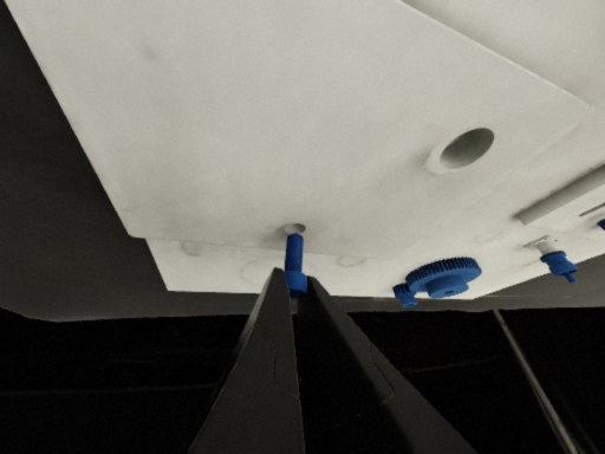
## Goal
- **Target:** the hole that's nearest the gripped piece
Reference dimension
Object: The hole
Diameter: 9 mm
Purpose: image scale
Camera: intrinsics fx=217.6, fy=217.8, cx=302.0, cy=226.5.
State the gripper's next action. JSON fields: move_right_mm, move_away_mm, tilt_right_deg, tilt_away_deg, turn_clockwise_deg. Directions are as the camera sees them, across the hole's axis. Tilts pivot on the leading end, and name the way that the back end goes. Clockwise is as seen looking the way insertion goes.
{"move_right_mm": 1.0, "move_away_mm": -1.7, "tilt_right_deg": 7, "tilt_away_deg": 1, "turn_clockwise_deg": 0}
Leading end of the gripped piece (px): x=295, y=237
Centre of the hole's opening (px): x=296, y=229
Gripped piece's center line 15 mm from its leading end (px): x=293, y=265
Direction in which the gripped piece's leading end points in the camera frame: [0.04, -0.81, 0.59]
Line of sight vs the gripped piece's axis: 57°
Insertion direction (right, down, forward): [-0.08, -0.81, 0.58]
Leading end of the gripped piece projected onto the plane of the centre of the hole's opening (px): x=294, y=231
